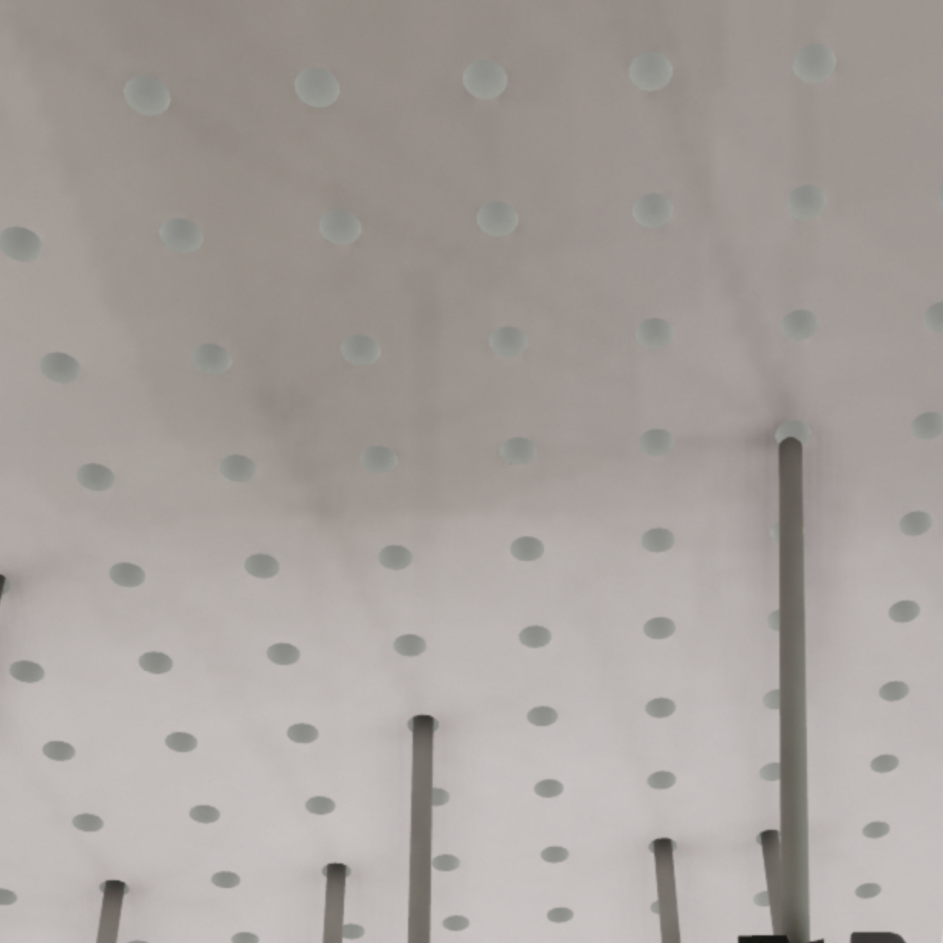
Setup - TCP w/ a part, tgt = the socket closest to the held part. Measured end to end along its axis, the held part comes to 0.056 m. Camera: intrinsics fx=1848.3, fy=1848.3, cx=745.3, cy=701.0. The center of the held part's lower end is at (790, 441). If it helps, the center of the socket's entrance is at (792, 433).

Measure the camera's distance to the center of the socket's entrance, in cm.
13.5 cm
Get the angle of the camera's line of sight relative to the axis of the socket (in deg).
42
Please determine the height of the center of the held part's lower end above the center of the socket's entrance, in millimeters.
0.8
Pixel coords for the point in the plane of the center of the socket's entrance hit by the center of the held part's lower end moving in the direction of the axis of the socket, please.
(789, 433)
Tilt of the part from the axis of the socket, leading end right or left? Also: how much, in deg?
6 degrees right
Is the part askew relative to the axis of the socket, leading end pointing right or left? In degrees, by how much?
6 degrees right
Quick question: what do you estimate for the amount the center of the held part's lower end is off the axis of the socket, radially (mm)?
0.3
